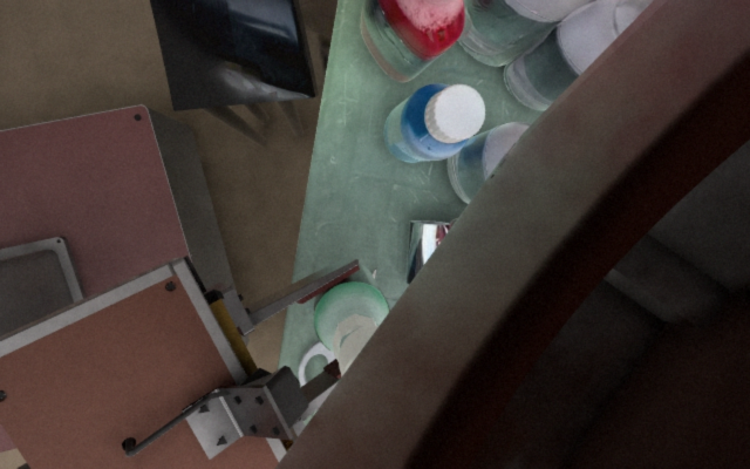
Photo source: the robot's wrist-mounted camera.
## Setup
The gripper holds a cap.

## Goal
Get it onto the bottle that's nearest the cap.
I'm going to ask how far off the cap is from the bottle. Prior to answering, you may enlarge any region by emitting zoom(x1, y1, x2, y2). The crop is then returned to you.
zoom(300, 300, 430, 430)
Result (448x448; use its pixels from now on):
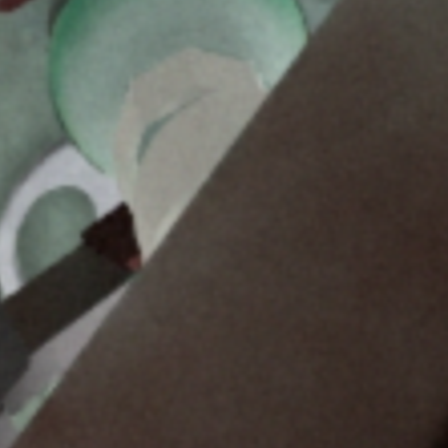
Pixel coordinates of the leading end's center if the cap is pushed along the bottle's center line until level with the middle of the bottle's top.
(241,184)
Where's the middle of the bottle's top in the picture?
(208,173)
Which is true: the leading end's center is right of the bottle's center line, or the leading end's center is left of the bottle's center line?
right
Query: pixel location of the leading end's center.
(244,194)
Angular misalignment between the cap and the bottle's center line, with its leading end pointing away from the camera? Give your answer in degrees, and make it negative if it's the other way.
4
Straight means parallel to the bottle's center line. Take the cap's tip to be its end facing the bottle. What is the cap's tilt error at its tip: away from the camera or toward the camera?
The tip is off by 4° away from the camera.
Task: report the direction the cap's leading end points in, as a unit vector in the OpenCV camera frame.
[-0.12, -0.06, 0.99]
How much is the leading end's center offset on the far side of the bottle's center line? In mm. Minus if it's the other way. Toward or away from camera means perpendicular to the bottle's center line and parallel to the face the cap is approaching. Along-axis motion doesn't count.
3.0
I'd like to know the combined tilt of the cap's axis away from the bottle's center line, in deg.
4 deg
